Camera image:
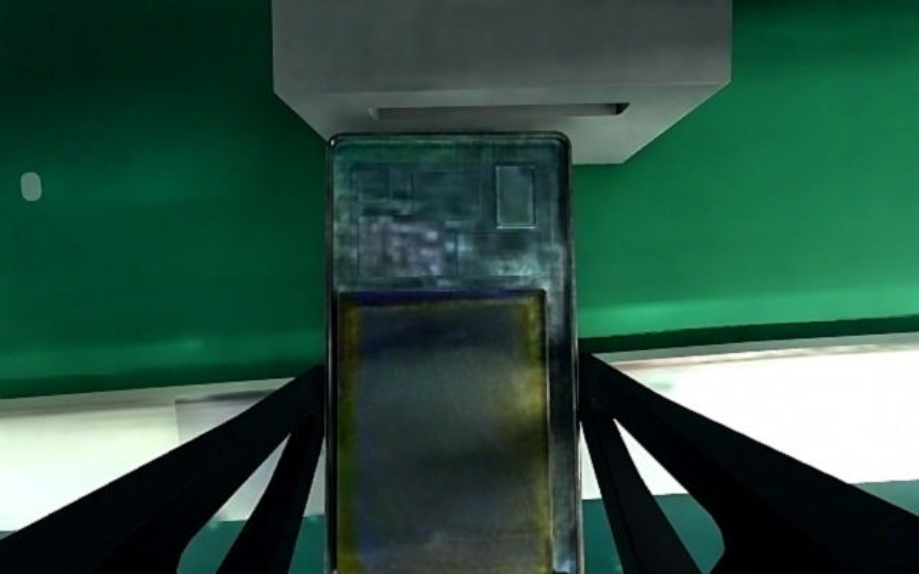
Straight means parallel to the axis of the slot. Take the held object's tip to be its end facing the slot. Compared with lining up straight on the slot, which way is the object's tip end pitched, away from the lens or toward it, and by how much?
Away from the lens, 5°

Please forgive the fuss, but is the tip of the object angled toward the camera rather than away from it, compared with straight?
No

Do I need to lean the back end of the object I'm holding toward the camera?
No.

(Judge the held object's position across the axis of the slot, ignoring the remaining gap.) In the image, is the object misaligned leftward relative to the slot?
Yes

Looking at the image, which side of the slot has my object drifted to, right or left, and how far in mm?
Left, 15 mm

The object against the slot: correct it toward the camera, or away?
toward the camera

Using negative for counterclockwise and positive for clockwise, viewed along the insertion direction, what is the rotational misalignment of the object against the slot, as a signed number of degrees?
+3°

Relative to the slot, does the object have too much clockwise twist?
Yes.
